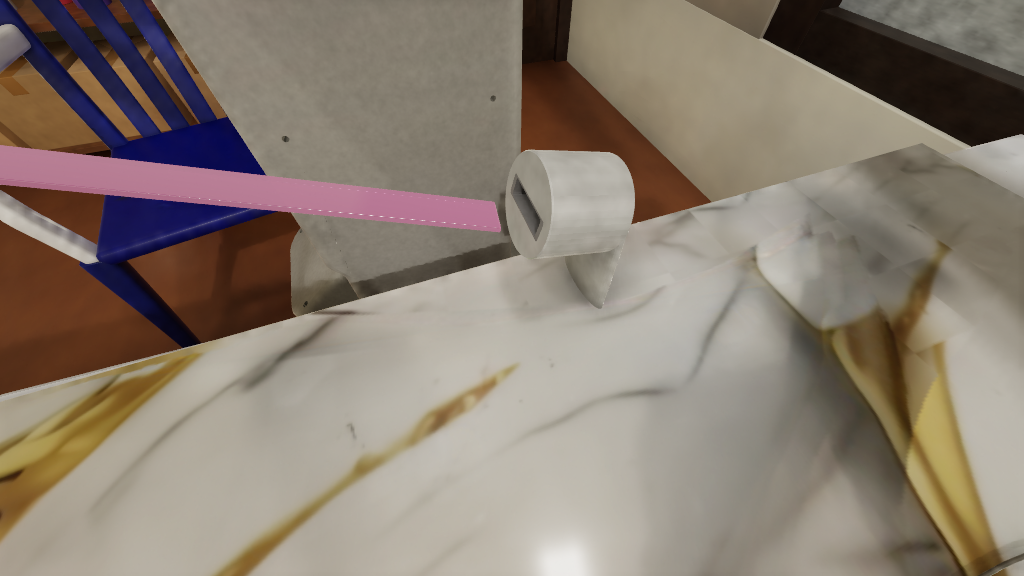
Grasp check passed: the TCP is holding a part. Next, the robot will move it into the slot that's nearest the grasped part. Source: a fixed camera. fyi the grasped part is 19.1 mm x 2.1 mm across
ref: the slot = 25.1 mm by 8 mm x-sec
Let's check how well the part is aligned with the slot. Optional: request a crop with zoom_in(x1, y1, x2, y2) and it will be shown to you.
zoom_in(330, 100, 580, 350)
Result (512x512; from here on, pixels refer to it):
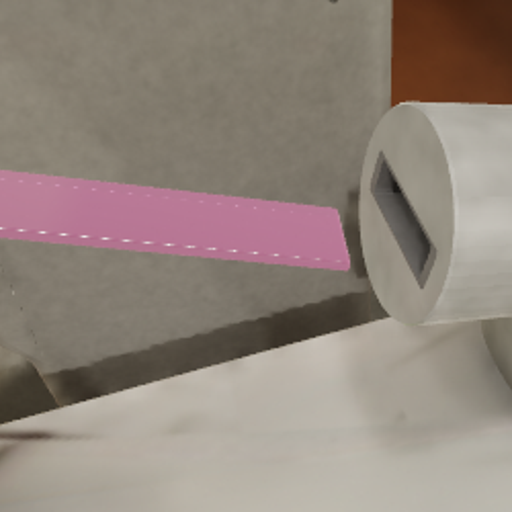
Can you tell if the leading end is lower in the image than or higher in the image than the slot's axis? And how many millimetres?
Lower, 3.4 mm
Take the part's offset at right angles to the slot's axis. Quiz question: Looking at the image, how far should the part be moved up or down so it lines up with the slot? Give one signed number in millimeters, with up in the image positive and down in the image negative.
+3.4 mm
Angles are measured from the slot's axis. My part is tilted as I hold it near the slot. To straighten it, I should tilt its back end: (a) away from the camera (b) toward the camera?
b
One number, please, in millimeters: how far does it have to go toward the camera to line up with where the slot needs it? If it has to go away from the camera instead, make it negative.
+7.0 mm
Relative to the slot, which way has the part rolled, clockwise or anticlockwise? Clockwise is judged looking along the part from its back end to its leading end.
Anticlockwise
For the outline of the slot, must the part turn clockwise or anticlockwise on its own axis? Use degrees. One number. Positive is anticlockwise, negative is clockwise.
-8
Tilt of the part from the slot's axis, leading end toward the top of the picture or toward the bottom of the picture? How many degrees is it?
Down, 8°
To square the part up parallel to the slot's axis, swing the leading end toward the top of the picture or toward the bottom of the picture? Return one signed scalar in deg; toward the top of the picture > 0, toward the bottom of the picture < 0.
8
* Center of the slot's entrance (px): (400, 217)
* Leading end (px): (344, 238)
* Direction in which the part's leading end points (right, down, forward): [0.97, 0.06, 0.24]
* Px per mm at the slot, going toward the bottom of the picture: 5.5
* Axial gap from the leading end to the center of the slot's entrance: 8.9 mm
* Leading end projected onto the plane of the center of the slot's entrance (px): (385, 236)
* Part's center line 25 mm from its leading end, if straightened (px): (214, 244)
